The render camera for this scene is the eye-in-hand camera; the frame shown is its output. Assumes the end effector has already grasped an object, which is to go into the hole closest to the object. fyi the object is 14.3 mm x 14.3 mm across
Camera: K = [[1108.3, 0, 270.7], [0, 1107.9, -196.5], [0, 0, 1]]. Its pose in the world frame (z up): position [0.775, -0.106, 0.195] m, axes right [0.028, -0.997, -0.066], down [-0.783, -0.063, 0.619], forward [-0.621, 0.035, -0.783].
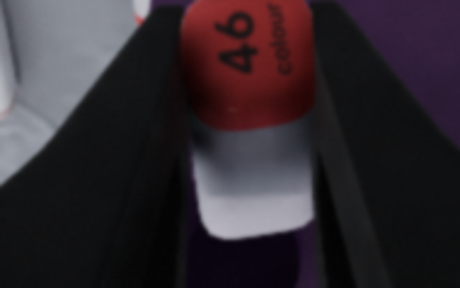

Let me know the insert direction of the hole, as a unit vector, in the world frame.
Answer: [-0.97, 0.00, -0.24]

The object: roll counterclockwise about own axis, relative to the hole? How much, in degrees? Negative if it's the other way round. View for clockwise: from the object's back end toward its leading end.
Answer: 13

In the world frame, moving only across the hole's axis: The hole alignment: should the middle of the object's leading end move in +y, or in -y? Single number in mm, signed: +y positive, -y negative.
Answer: 1.8

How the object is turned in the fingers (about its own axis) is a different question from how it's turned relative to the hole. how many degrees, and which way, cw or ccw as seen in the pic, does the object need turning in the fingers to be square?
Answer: 7° cw

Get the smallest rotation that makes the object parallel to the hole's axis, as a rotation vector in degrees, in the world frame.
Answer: [0, 1, -1]

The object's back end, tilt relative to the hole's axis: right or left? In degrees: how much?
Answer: Left, 1 deg

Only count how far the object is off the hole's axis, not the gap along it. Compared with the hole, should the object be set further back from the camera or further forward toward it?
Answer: Further forward

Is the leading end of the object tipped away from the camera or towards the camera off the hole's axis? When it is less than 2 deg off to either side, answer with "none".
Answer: none

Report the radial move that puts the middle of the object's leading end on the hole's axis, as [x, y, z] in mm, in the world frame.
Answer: [-0.7, 1.8, 2.7]
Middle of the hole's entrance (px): (239, 232)
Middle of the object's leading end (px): (254, 174)
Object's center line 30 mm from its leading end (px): (250, 73)
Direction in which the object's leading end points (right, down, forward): [0.00, 0.60, 0.80]
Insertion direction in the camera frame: [-0.01, 0.61, 0.79]
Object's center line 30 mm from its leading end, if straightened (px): (254, 71)
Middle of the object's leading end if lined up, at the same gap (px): (237, 196)
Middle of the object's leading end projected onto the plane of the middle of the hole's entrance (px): (255, 211)
